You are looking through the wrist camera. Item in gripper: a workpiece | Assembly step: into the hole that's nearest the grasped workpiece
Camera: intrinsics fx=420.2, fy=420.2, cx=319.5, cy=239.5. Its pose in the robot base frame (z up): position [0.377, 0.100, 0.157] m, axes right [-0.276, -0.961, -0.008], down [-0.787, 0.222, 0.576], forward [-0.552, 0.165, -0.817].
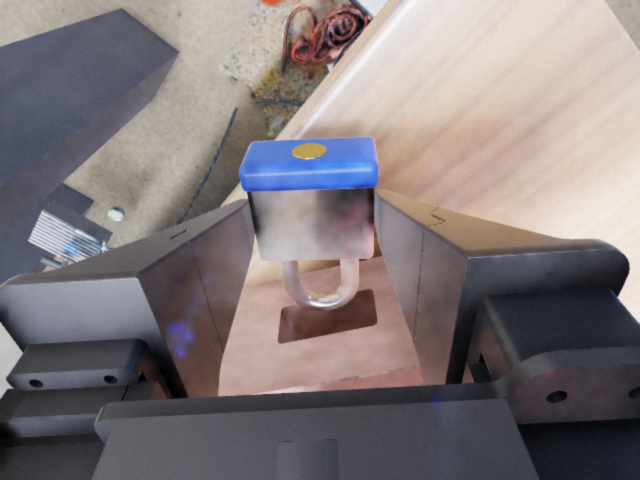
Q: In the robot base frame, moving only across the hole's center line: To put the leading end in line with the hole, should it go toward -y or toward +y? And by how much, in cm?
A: -y, 0.02 cm
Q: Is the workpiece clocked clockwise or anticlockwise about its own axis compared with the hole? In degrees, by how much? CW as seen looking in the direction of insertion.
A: clockwise, 3°
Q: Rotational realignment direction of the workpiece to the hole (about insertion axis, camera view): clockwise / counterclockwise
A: counterclockwise
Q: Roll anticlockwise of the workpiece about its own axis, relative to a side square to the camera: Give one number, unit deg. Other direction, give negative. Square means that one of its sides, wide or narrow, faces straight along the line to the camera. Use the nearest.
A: -6
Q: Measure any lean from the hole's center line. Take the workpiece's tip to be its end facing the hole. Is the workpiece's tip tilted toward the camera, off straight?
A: No.
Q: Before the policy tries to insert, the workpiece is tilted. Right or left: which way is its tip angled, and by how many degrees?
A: Left, 12 degrees
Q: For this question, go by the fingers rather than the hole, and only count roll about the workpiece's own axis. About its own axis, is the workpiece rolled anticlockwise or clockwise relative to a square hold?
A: clockwise
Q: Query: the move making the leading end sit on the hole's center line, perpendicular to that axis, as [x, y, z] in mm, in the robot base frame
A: [0.0, -0.2, 0.6]
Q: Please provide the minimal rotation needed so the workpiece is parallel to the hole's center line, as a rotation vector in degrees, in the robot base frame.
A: [0, 2, 13]
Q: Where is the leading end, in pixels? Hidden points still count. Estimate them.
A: (323, 308)
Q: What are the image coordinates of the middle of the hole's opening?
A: (326, 315)
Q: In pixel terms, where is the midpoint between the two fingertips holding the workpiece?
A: (317, 203)
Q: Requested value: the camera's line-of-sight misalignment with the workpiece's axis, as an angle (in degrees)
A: 44°
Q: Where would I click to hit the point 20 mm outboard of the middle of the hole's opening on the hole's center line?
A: (312, 280)
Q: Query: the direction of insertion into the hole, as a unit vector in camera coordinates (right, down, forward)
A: [0.28, 0.79, 0.55]
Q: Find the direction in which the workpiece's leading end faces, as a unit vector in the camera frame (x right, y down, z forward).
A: [0.07, 0.79, 0.61]
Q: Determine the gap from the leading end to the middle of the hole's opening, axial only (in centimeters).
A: 0.40 cm
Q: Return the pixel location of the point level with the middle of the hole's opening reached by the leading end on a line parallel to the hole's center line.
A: (325, 314)
